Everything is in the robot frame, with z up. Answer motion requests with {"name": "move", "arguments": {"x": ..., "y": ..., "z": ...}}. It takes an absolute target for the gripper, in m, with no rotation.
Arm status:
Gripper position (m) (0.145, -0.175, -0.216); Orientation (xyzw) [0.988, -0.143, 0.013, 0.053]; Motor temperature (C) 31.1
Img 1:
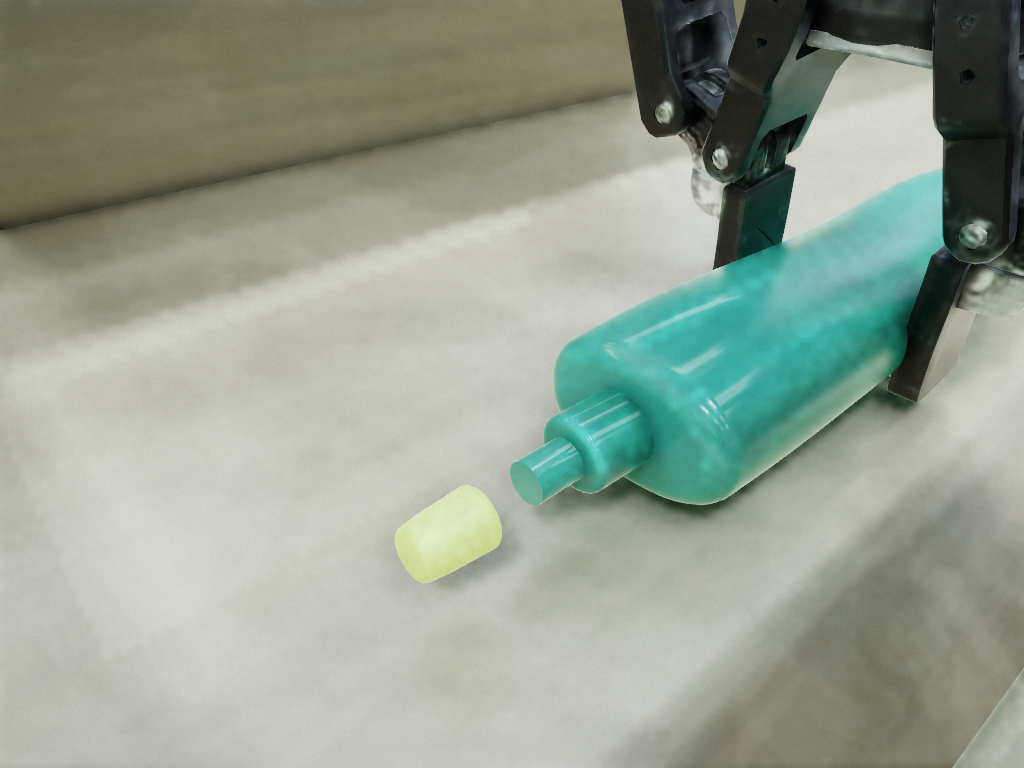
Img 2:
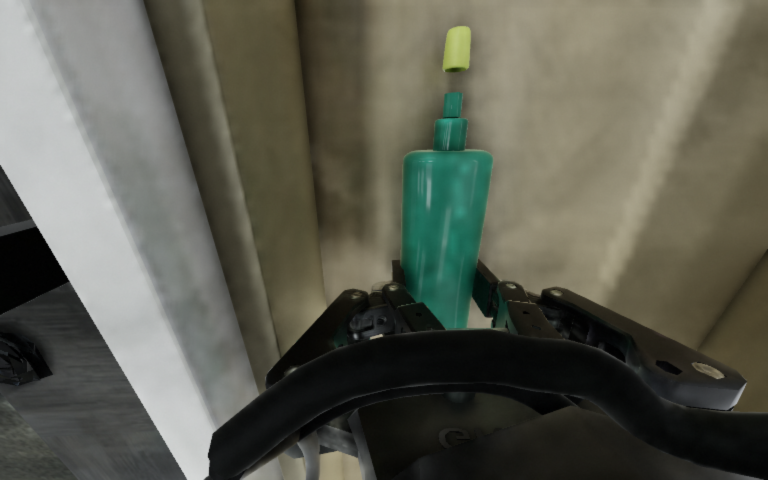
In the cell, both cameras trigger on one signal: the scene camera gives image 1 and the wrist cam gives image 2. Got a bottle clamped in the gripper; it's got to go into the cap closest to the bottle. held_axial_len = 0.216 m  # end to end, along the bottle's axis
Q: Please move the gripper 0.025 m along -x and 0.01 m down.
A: {"name": "move", "arguments": {"x": 0.120, "y": -0.175, "z": -0.226}}

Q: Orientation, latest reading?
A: [0.988, -0.143, 0.013, 0.053]
